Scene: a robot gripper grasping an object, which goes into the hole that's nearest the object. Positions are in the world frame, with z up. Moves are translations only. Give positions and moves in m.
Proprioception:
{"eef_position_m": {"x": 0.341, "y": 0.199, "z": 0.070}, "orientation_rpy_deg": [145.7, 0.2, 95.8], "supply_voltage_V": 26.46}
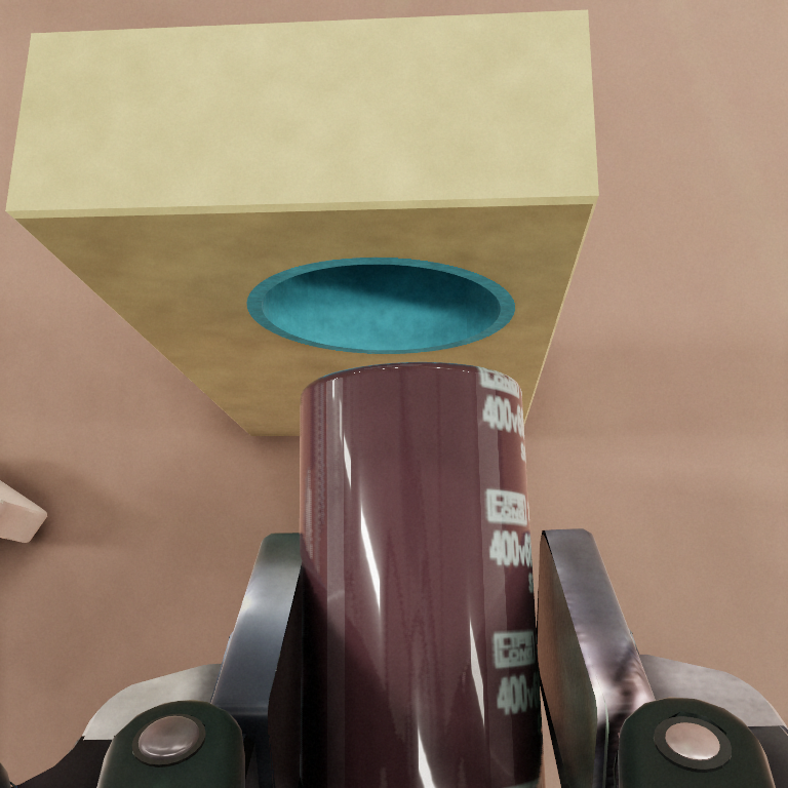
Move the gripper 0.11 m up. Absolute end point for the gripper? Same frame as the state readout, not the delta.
{"x": 0.341, "y": 0.199, "z": 0.180}
